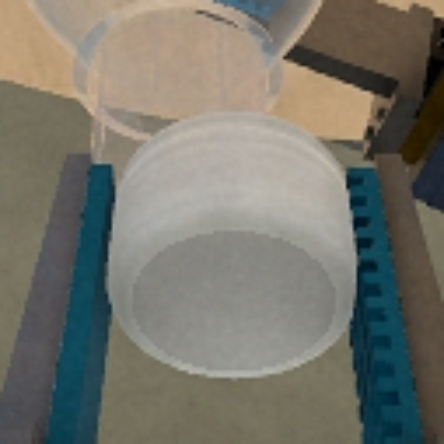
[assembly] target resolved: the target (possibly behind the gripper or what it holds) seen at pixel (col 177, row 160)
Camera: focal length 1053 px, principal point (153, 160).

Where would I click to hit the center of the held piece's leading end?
(231, 193)
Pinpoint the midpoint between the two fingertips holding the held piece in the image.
(231, 204)
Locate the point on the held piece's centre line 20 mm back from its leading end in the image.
(233, 295)
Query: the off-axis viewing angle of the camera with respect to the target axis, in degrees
51°
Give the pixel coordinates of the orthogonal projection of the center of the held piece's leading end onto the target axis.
(177, 198)
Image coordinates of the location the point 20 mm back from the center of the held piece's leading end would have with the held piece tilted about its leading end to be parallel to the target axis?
(235, 314)
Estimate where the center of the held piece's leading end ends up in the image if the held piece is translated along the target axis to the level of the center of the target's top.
(230, 155)
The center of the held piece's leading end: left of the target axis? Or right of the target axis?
Right
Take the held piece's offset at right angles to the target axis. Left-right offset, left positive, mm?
-8 mm
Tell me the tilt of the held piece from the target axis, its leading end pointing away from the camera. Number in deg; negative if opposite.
12
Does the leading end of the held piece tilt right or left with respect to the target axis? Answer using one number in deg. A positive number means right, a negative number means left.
1
